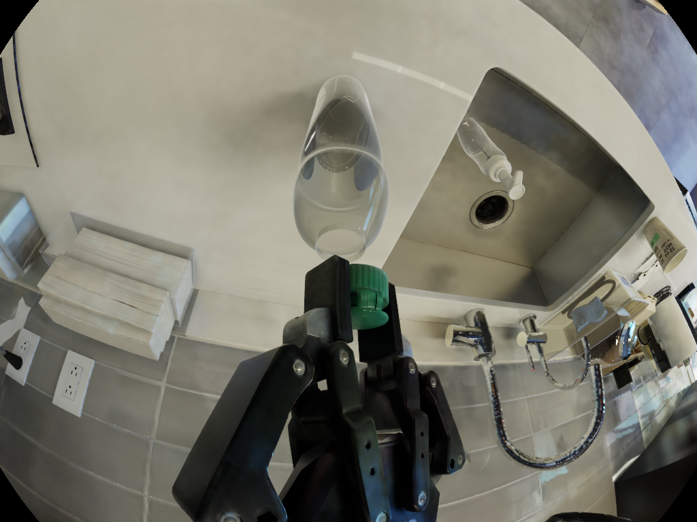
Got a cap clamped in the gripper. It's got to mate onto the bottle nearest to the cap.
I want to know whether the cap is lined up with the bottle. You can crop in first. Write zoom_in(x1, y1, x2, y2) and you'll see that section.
zoom_in(310, 210, 460, 360)
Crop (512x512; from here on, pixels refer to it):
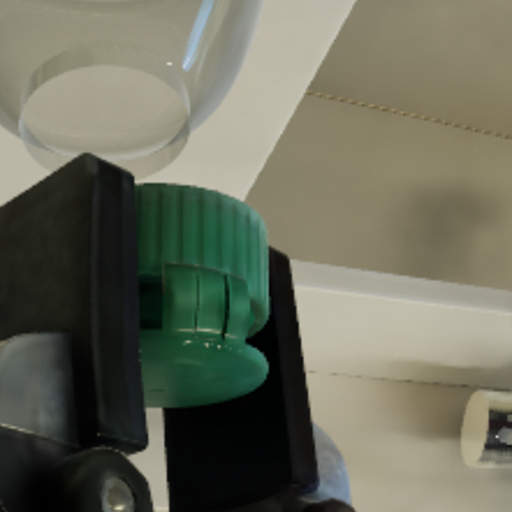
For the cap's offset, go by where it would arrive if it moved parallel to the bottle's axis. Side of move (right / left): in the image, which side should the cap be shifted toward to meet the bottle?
Left
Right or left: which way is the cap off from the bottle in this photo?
It's off to the right.
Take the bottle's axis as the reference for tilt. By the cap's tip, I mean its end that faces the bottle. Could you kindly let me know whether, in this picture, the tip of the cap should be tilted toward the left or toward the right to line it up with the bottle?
The tip should be tilted toward the left.
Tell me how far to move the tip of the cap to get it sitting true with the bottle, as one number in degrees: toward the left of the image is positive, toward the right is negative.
2.9°
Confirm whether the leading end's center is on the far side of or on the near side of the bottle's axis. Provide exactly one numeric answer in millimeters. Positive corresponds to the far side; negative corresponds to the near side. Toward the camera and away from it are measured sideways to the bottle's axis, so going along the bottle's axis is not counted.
11
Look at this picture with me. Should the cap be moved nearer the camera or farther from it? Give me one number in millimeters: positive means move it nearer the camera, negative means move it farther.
+11 mm
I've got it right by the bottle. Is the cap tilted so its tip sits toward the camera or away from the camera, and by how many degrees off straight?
Tip toward the camera, 11.4°
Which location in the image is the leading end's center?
(158, 235)
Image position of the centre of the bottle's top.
(104, 106)
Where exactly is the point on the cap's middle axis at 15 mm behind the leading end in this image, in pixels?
(157, 338)
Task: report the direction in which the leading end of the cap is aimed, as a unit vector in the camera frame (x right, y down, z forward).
[0.02, -0.87, 0.50]
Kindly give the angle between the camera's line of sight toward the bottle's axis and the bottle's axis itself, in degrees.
44.6°
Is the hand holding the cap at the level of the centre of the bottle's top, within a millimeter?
No
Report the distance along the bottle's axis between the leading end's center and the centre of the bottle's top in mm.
14 mm
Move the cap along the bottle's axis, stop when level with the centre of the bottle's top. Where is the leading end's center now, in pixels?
(154, 158)
